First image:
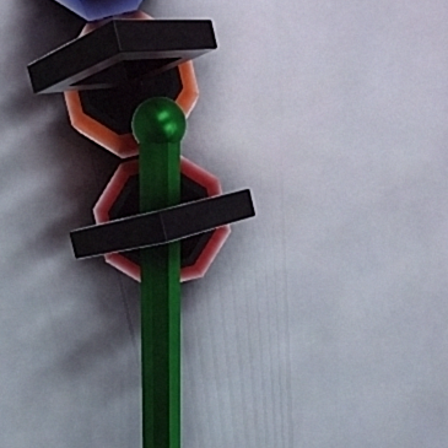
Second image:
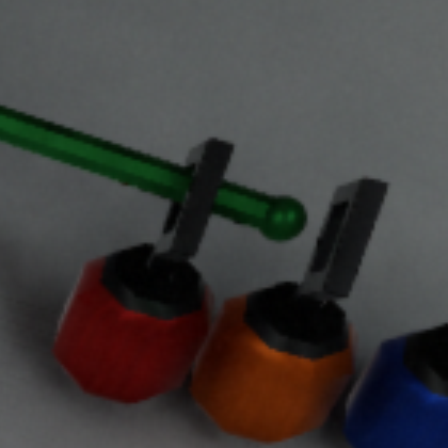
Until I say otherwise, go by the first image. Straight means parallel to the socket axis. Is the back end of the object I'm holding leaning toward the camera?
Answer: No.
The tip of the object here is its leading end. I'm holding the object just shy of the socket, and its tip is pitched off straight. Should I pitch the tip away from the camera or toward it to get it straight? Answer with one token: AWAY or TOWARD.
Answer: AWAY
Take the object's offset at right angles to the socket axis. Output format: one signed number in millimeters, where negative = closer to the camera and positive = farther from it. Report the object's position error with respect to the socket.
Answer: -2.7
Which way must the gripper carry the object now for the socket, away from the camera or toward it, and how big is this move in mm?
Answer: Away from the camera, 2.7 mm.
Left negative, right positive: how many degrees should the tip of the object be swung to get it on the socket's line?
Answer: -13.2°
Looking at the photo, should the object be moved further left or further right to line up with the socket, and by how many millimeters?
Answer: Further left, 2.6 mm
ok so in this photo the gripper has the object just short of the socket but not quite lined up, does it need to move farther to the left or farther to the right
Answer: farther to the left
